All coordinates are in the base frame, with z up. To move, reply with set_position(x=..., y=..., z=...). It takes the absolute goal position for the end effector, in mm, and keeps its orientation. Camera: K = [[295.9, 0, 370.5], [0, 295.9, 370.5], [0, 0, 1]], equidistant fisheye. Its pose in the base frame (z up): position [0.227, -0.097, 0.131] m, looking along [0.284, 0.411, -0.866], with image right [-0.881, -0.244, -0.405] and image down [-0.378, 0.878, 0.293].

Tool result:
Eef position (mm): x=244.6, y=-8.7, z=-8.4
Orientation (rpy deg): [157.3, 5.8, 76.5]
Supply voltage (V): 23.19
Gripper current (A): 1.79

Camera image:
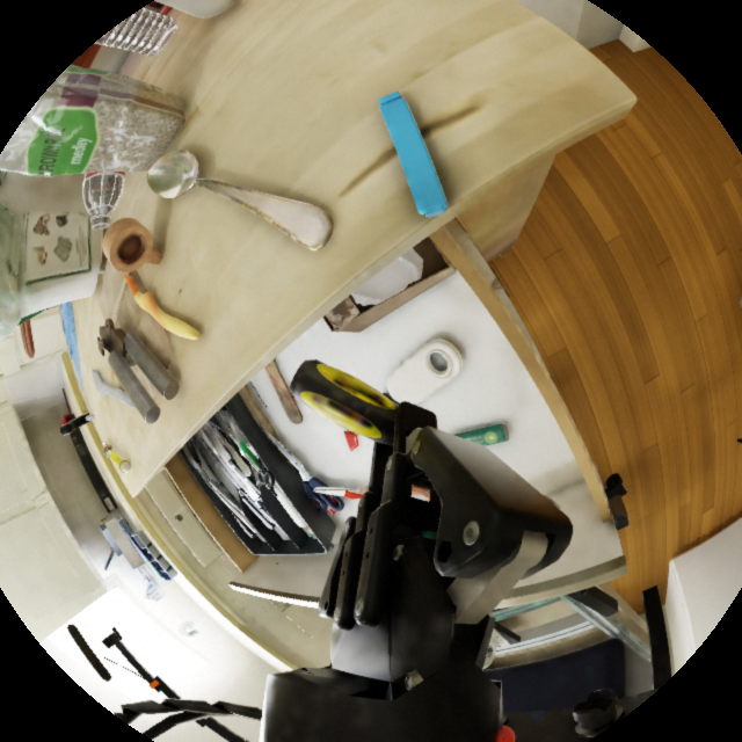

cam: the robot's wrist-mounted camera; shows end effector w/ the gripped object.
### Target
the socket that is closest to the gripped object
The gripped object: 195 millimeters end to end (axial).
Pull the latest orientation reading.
[157.3, 5.8, 76.5]

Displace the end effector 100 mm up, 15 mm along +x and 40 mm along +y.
set_position(x=259.6, y=31.3, z=91.6)

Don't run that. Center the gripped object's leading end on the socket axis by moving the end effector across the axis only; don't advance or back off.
set_position(x=244.9, y=-7.6, z=13.2)
